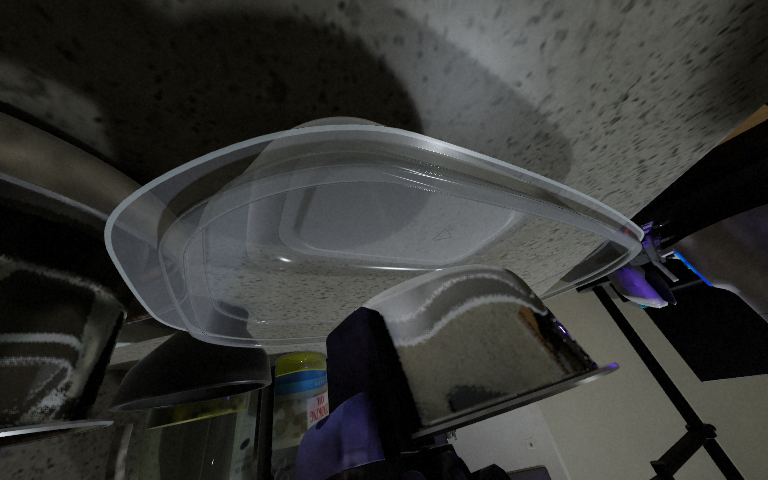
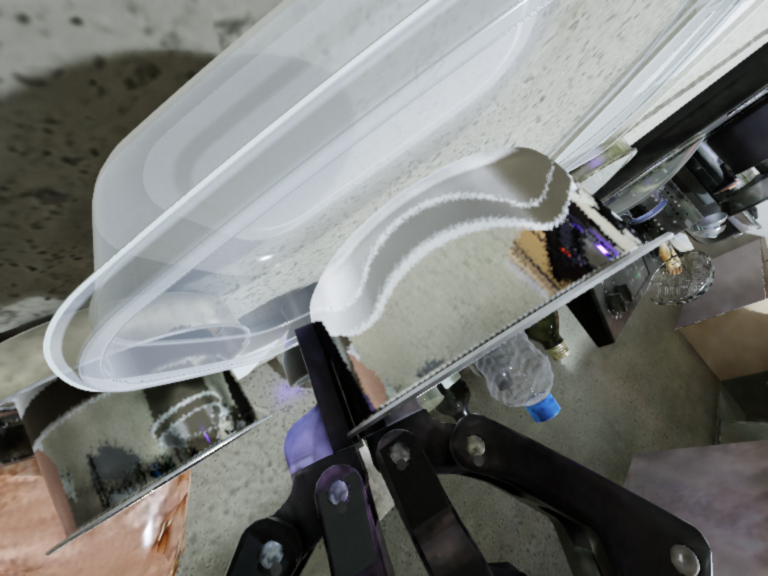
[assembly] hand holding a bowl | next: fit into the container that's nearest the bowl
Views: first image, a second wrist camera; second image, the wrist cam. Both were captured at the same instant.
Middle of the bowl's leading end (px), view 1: [423, 315]
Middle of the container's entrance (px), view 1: [438, 302]
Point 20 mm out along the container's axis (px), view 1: [450, 341]
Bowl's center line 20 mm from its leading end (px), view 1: [440, 356]
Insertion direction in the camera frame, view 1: [-0.19, -0.83, 0.53]
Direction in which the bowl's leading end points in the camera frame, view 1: [-0.27, -0.73, 0.62]
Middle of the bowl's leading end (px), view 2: [424, 248]
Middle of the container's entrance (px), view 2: [442, 215]
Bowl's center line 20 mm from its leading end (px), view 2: [455, 292]
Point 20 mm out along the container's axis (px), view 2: [474, 259]
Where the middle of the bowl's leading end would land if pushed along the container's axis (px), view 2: [414, 234]
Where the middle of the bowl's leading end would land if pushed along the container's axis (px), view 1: [420, 303]

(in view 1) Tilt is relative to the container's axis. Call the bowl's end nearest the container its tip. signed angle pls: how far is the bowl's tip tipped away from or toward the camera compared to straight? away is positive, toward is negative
+6°

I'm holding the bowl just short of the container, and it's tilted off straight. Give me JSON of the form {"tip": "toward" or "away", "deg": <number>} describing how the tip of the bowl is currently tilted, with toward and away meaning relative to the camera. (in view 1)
{"tip": "away", "deg": 6}

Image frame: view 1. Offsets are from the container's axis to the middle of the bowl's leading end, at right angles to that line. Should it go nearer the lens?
No

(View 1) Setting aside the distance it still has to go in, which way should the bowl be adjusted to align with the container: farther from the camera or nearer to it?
Farther

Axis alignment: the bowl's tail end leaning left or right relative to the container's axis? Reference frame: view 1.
Right

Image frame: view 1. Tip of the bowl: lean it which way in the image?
Right

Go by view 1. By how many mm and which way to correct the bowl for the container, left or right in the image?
9.4 mm right
